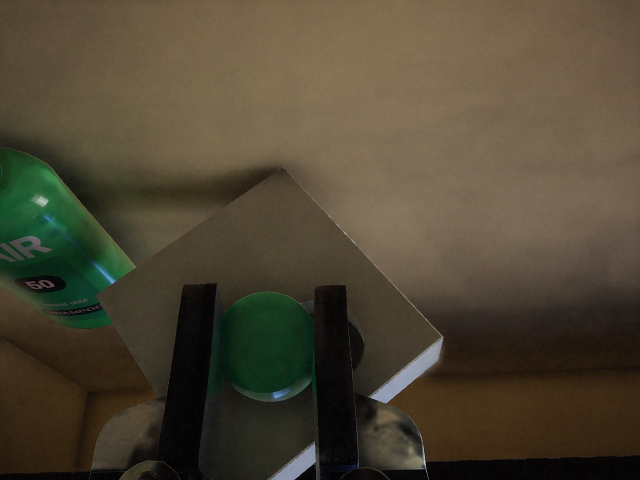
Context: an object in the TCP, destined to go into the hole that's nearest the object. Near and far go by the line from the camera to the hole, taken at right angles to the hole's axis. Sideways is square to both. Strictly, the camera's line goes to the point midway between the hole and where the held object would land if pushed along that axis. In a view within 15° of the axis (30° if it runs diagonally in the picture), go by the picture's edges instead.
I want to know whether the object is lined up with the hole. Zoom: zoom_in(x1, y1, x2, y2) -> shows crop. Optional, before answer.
zoom_in(110, 170, 420, 480)
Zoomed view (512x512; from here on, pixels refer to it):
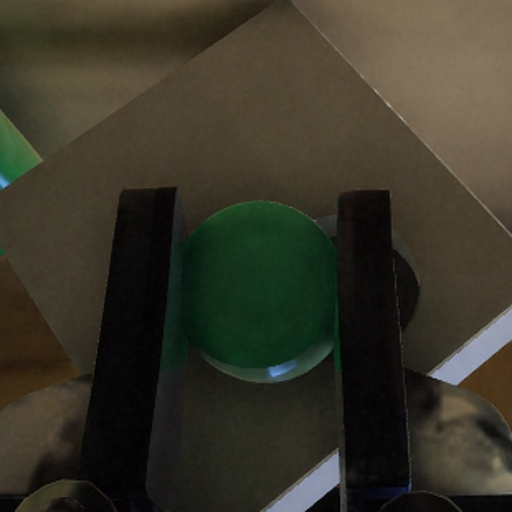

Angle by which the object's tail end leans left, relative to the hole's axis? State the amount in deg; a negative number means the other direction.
-1.1

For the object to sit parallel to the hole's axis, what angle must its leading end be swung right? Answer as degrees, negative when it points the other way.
1.1

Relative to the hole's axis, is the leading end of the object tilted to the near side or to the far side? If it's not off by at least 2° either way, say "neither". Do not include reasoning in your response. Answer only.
Far side

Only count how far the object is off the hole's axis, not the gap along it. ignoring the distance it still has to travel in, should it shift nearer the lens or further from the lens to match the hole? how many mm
further from the lens, 1.2 mm

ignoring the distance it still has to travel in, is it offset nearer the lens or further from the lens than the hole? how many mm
nearer the lens, 1.2 mm
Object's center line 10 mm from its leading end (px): [259, 287]

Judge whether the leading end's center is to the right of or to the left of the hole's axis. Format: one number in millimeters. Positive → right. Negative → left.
-11.0

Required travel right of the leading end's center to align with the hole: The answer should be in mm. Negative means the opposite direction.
11.0
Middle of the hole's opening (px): [341, 285]
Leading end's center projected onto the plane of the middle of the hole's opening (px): [280, 322]
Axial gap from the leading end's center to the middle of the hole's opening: 11.6 mm
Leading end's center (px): [267, 300]
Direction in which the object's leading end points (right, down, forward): [0.02, 0.35, 0.94]
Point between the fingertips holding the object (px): [260, 226]
